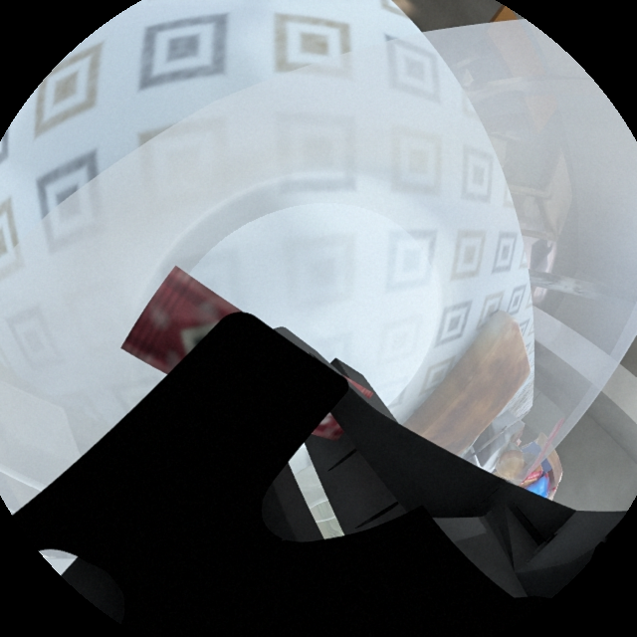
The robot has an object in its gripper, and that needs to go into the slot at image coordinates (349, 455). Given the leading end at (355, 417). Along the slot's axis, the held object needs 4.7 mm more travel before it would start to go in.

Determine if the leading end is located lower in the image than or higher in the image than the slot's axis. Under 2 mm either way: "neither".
Higher

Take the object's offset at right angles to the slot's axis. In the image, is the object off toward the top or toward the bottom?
Top

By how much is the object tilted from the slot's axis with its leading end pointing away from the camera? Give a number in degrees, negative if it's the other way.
-1
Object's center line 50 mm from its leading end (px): (259, 374)
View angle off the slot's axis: 35°
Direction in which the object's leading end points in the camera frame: [0.66, 0.51, 0.55]
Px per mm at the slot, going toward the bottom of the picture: 2.2
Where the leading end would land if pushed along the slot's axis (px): (361, 420)
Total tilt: 1°
